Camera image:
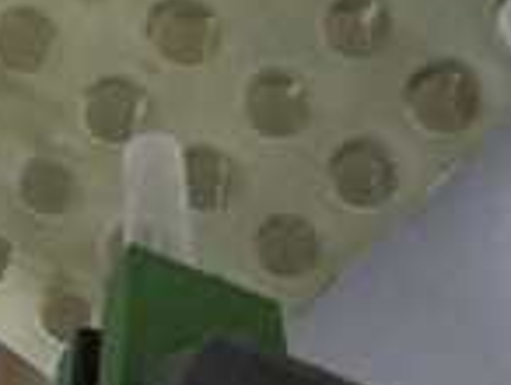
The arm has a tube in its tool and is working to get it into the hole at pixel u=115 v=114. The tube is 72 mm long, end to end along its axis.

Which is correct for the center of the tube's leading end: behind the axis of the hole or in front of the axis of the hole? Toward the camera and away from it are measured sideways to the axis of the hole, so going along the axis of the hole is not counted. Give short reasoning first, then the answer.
Leading end at [152, 157], hole at [115, 114]
Gap along the axis ≈ 1.3 mm
Pushed straight in, it lands at [153, 154]
Its miss has a component of 30.6 px away from the viewer
Scale that way ≈ 4.74 px/mm
Offset = 30.6 / 4.74 = 6.5 mm
Answer: behind

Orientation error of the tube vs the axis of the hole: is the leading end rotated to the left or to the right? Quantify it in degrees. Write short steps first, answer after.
Leading end at [152, 157]
20 mm back along its center line: [156, 221]
If it were straight, that would be at [142, 220]
The difference has a component of 14.7 px to the right
At about 6.01 px/mm, that's 14.7 / 6.01 = 2.4 mm
Its tail end leans asin(2.4 / 20) = 7° that way, so its leading end points to the left
Answer: 7° left

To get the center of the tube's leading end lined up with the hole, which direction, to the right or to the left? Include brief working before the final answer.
Leading end at [152, 157], hole at [115, 114]
Gap along the axis ≈ 1.3 mm
Pushed straight in, it lands at [153, 154]
Its miss has a component of 45.2 px to the right
Scale that way ≈ 5.4 px/mm
Offset = 45.2 / 5.4 = 8.4 mm
Answer: left

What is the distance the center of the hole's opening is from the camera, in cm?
18.8 cm

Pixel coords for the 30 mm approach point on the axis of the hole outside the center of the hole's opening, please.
[91, 206]

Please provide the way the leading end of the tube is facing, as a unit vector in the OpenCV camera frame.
[-0.03, -0.35, 0.94]
